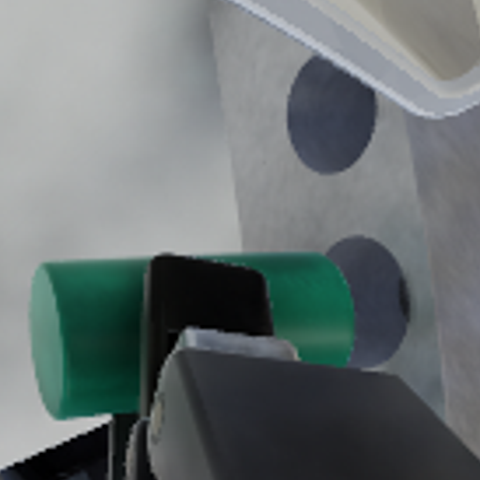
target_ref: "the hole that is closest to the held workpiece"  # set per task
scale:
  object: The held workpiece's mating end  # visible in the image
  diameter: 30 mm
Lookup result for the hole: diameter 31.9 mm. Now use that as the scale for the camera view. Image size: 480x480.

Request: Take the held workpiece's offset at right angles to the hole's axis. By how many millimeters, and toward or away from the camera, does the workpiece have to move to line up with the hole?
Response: 2 mm away from the camera.
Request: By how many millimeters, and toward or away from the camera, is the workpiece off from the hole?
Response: 2 mm toward the camera.
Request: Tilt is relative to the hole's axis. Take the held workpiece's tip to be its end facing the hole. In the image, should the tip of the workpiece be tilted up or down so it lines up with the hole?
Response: up
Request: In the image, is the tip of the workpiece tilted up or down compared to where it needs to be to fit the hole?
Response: down
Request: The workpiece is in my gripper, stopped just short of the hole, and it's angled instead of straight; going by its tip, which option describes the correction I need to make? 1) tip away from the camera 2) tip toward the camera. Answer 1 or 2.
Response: 1
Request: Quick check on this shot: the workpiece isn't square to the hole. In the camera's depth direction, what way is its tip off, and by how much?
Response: Toward the camera, 8.5°
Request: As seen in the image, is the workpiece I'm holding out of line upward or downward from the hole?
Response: downward
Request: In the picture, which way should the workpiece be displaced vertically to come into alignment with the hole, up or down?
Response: Up
